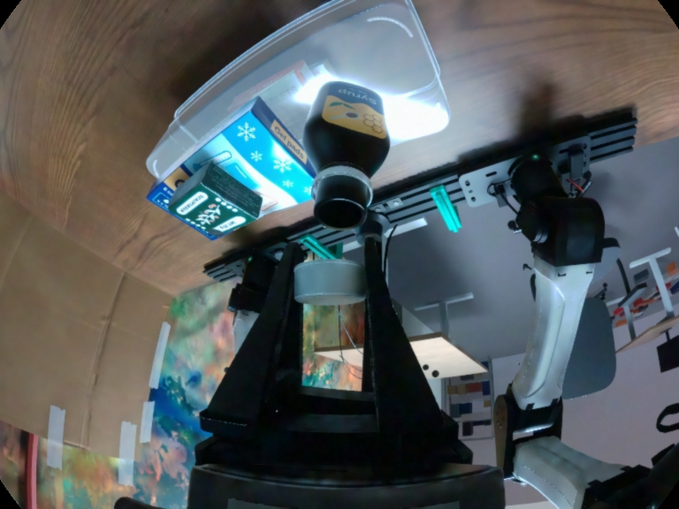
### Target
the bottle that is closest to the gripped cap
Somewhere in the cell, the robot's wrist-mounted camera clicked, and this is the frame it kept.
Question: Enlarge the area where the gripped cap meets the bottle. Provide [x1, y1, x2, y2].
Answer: [240, 160, 400, 320]
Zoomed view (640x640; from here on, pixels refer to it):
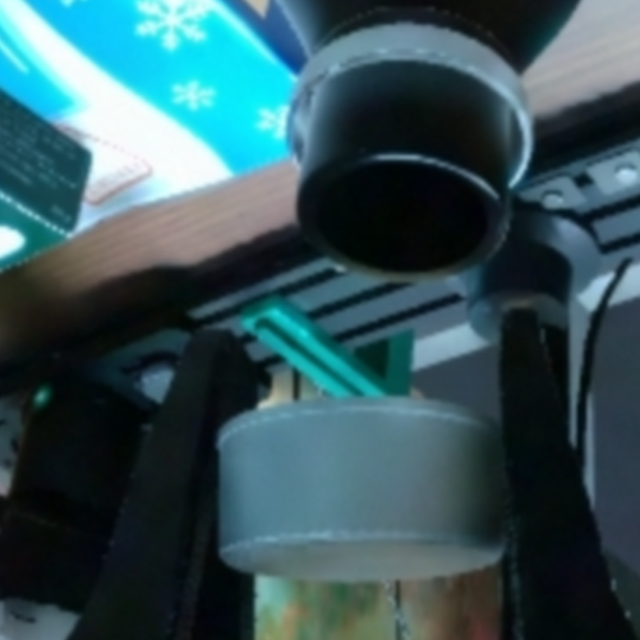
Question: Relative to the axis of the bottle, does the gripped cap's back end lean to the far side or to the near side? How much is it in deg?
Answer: 13° to the far side
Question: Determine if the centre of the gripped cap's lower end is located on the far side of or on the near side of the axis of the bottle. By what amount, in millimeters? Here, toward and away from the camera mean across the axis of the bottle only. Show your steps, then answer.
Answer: Leading end at [360, 437], bottle at [401, 220]
Gap along the axis ≈ 24.8 mm
Pushed straight on, it lands at [377, 255]
Its miss has a component of 36.5 px to the far side
Scale that way ≈ 5.33 px/mm
Offset = 36.5 / 5.33 = 6.8 mm
=> 6.8 mm to the far side
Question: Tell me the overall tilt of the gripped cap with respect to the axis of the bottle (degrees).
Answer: 15
